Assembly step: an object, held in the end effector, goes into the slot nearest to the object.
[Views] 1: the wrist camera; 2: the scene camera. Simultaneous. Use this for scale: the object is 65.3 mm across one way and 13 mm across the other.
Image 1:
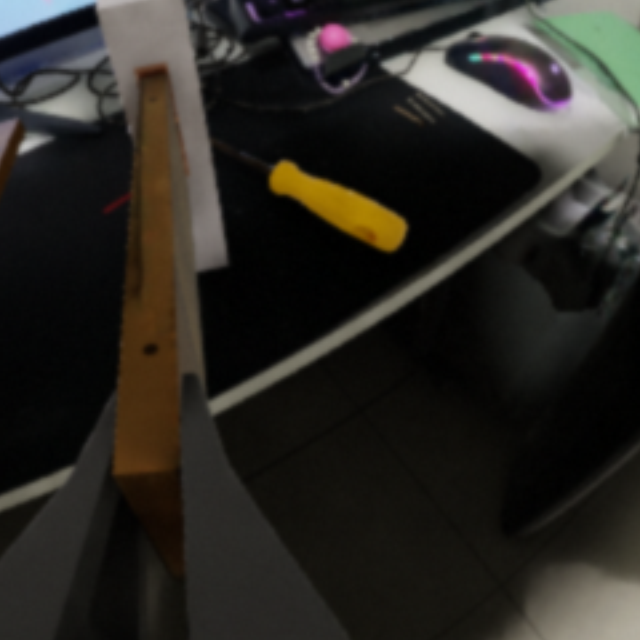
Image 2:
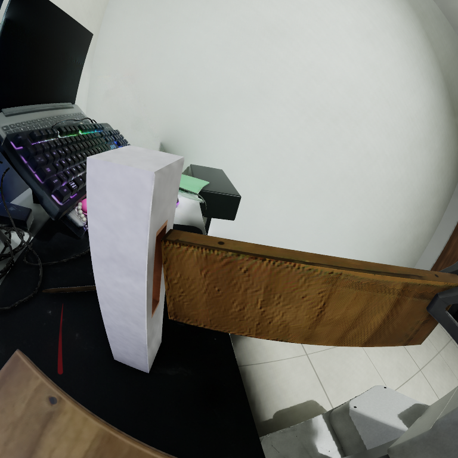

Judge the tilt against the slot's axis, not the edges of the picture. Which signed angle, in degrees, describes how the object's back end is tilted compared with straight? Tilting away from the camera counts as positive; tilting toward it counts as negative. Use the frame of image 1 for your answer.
-9°
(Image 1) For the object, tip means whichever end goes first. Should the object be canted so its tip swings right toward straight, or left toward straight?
Left
